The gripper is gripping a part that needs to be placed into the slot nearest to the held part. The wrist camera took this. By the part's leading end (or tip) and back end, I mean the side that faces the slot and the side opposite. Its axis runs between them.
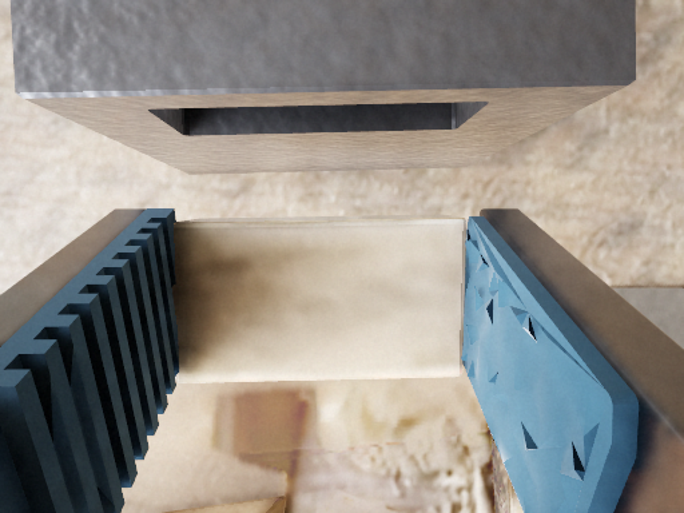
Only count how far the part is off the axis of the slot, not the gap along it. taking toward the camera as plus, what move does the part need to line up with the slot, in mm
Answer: +3.0 mm
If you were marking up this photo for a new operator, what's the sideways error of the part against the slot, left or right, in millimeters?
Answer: Left, 0.7 mm
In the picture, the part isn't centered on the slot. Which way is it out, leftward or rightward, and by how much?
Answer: Leftward, 0.7 mm
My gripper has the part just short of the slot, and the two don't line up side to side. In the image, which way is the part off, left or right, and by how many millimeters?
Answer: Left, 0.7 mm
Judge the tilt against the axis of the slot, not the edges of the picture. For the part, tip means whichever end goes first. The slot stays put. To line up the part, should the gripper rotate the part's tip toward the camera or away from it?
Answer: Rotate the tip 5° away from the camera.
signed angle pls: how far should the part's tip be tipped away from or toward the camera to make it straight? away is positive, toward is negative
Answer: +5°
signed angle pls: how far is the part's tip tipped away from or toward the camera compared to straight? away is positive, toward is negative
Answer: -5°
